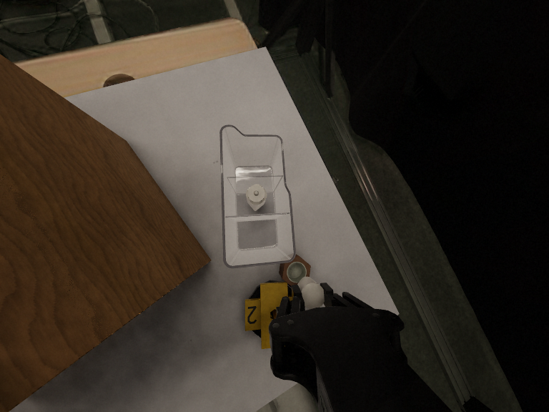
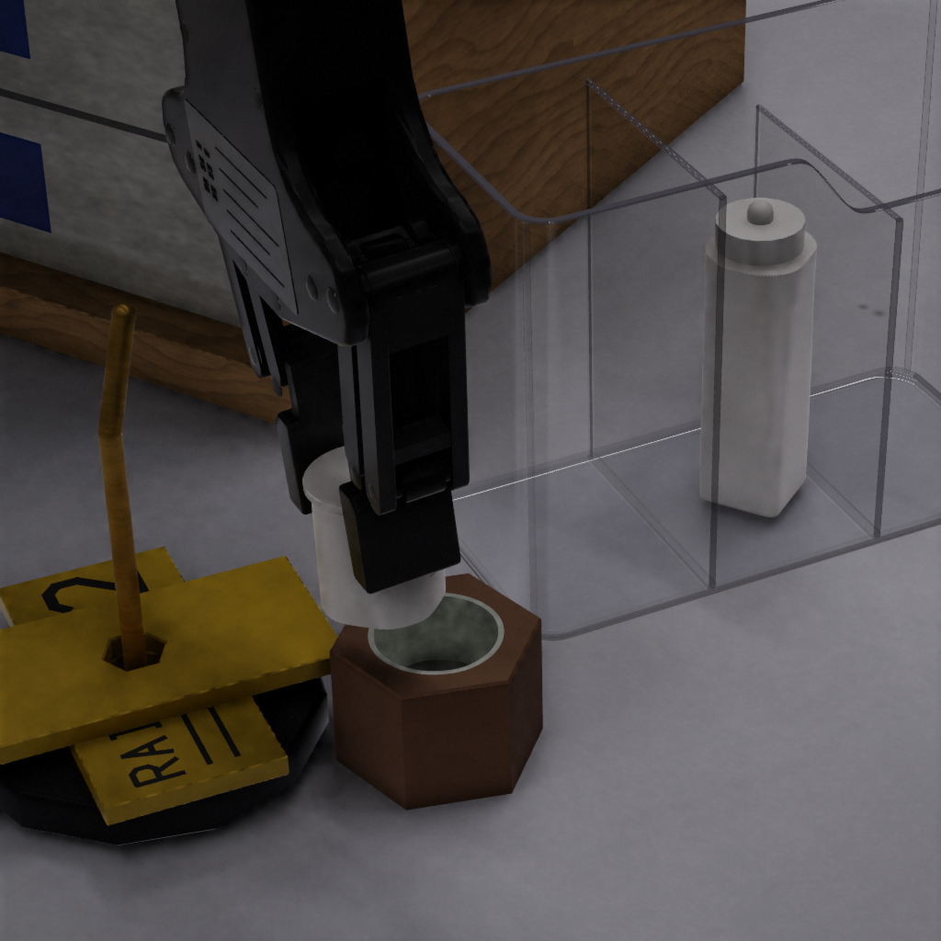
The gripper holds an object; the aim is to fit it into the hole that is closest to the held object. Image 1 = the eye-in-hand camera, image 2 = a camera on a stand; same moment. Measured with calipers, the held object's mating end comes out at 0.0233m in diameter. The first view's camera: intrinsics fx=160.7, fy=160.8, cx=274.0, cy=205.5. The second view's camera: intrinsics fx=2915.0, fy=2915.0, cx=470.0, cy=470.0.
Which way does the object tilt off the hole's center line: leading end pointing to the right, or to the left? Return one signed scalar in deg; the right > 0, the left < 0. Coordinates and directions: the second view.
2
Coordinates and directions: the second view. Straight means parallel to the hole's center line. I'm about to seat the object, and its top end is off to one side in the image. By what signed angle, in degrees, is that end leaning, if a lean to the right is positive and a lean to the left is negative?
-2°
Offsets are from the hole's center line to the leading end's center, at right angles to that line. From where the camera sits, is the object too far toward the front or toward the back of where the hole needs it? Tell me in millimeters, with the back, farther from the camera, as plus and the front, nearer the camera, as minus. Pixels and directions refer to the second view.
-11.1 mm
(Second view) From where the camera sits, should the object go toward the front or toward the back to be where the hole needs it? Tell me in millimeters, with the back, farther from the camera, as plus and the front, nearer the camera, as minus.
+11.1 mm
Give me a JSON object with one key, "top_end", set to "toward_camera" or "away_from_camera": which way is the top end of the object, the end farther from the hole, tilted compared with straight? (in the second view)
{"top_end": "away_from_camera"}
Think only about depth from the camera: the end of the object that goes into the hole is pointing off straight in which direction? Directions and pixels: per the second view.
Toward the camera
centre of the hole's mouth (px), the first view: [296, 272]
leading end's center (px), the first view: [306, 286]
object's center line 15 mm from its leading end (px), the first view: [310, 291]
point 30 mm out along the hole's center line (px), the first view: [303, 279]
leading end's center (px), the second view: [383, 596]
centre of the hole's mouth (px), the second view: [435, 632]
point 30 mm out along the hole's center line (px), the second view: [430, 504]
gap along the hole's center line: 17.3 mm
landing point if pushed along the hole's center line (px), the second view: [387, 670]
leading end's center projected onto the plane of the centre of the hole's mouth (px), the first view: [302, 282]
